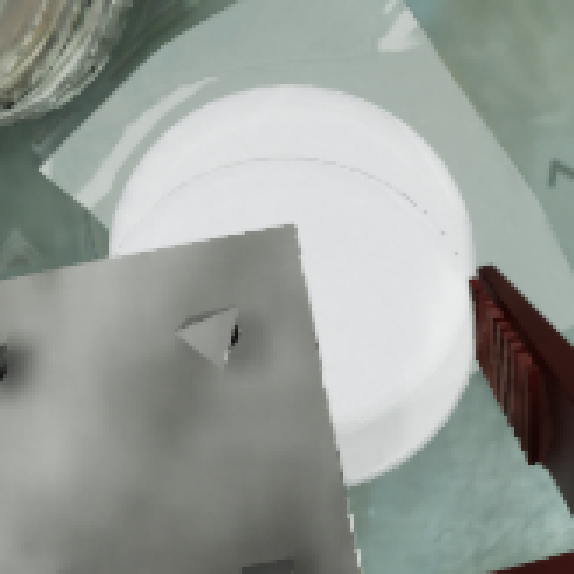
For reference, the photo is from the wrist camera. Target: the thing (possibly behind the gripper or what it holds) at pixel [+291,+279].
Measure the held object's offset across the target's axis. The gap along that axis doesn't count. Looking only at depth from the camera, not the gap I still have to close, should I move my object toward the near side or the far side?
Toward the near side.
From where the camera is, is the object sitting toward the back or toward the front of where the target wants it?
back
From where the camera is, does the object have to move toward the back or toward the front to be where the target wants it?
front
